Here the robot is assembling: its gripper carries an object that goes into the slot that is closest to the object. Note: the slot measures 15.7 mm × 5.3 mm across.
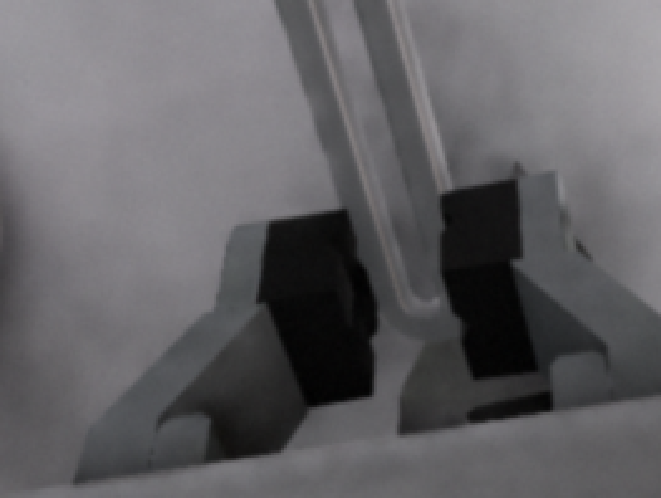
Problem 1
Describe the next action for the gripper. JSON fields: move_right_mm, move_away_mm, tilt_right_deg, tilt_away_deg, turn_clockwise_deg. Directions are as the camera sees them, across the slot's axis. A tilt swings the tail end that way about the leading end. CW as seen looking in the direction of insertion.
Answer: {"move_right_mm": 7.6, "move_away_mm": -10.5, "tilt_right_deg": -3, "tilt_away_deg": 5, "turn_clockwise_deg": -10}

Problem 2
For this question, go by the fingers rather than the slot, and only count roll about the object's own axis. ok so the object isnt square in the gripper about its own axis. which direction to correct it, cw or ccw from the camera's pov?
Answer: ccw

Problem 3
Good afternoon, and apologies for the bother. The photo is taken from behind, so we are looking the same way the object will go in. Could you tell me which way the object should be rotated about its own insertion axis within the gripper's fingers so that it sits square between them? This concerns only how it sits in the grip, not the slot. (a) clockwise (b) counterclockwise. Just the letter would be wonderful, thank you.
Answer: b

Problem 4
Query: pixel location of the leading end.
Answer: [436, 336]

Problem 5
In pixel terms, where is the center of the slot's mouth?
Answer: [525, 410]

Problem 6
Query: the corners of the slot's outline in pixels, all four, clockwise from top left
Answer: [466, 408], [583, 383], [586, 411], [465, 436]

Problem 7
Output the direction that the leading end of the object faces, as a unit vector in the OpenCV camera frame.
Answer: [0.22, 0.84, 0.49]

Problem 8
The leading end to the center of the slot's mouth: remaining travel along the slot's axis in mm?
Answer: 7.9 mm

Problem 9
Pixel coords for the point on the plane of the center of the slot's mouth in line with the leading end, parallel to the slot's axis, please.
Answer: [453, 382]
